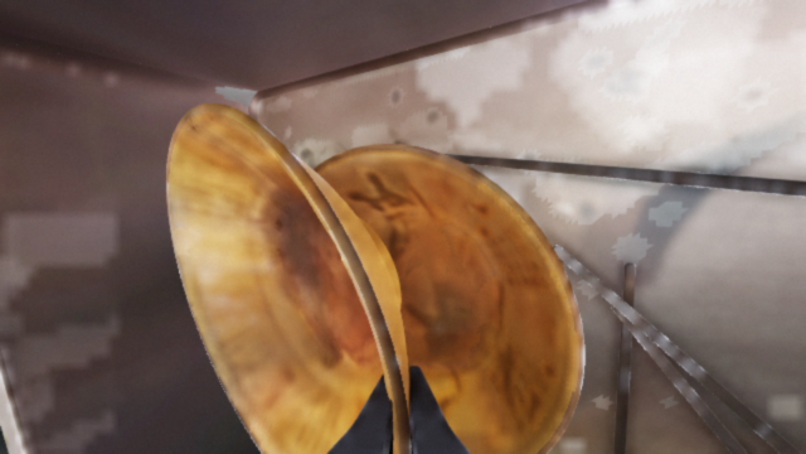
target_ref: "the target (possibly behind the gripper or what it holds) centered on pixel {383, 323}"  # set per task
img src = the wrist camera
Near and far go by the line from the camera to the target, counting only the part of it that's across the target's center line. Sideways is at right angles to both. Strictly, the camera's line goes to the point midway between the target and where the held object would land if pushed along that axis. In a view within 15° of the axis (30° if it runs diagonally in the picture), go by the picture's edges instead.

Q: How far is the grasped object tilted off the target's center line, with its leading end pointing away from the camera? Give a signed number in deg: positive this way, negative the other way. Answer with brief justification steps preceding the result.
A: If it were straight, the grasped object would be seen about 42° from end-on
It's seen about 55° from end-on
Its back end leans 55 - 42 = 13° further from the camera, so its leading end points nearer to the camera
So: -13
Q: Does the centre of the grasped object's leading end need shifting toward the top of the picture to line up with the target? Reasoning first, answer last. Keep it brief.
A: Leading end at (349, 276), target at (383, 323)
Gap along the axis ≈ 11.4 mm
Pushed straight in, it lands at (361, 270)
Its miss has a component of 56.2 px toward the top of the picture
Scale that way ≈ 1.7 px/mm
Offset = 56.2 / 1.7 = 33.1 mm
So: No
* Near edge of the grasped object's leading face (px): (385, 245)
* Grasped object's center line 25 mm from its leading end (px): (311, 294)
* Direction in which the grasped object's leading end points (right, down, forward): [0.63, -0.24, 0.74]
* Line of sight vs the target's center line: 41°
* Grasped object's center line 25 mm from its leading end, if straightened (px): (317, 291)
